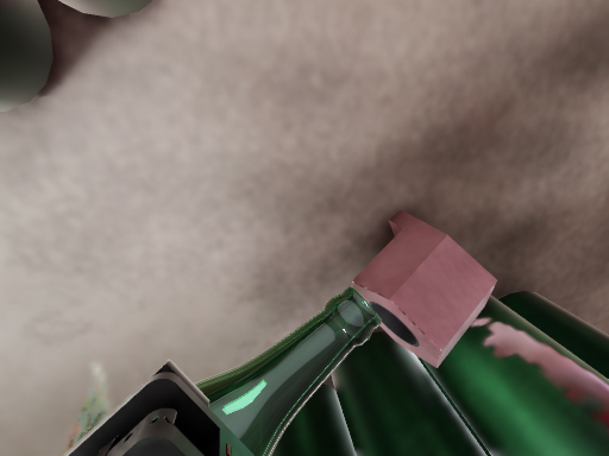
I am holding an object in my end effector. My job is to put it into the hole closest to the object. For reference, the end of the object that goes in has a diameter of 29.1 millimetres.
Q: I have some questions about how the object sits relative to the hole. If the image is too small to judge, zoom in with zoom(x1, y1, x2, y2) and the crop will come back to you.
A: zoom(200, 136, 520, 456)
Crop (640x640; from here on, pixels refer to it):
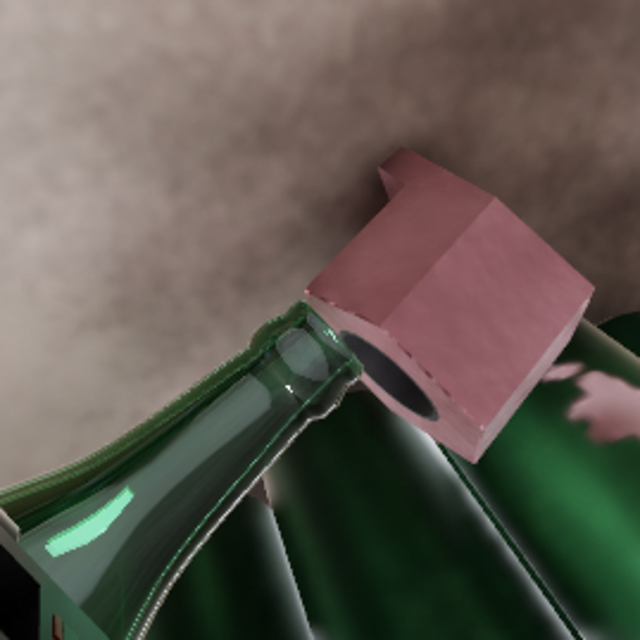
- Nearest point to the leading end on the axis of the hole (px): (379, 381)
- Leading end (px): (332, 333)
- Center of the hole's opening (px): (385, 374)
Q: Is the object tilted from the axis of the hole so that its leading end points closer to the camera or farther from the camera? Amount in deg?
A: 9° closer
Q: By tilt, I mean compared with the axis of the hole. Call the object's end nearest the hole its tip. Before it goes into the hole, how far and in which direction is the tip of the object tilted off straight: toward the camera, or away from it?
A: 9° toward the camera
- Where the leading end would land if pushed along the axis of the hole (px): (338, 326)
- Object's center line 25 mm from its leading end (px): (264, 393)
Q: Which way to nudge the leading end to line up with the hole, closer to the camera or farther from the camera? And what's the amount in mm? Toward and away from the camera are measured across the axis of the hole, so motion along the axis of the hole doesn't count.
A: Hard to tell from this view: somewhere between 3.0 mm closer and 8.0 mm farther. A closer look or another angle would help.
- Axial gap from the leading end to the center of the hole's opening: 2.6 mm
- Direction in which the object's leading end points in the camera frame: [0.76, -0.65, 0.07]
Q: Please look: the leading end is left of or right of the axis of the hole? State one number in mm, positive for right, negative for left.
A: -17.3
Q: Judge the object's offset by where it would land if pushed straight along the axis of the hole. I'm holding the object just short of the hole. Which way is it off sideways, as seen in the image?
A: Left.
